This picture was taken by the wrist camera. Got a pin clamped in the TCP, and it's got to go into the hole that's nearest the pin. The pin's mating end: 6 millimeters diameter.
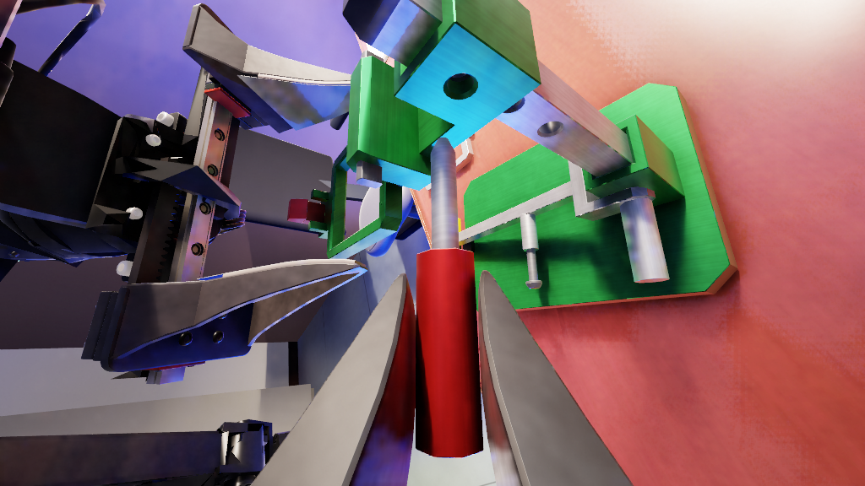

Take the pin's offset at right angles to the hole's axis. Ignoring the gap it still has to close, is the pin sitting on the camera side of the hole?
No
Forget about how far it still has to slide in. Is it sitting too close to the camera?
No
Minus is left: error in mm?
-5.1 mm
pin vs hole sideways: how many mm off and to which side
5.1 mm, left
